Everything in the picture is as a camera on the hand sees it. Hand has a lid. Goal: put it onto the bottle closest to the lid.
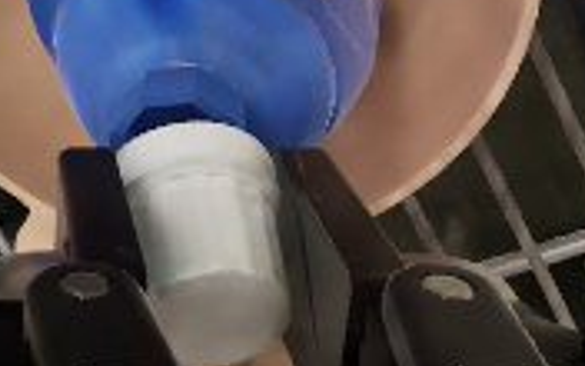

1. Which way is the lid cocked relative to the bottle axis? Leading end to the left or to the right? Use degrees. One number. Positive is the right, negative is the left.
-16
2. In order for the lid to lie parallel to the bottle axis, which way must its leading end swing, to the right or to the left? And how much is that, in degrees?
16° right
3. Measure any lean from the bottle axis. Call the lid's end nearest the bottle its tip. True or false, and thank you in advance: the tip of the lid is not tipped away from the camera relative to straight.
True
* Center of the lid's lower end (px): (183, 185)
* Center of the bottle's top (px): (176, 153)
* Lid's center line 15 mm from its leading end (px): (202, 271)
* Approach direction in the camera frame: [0.22, -0.48, 0.85]
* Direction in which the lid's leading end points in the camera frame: [-0.04, -0.68, 0.73]
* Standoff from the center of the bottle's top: 0.77 cm
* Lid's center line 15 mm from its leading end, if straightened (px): (172, 249)
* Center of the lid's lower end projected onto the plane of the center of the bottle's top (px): (188, 156)
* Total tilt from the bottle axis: 20°
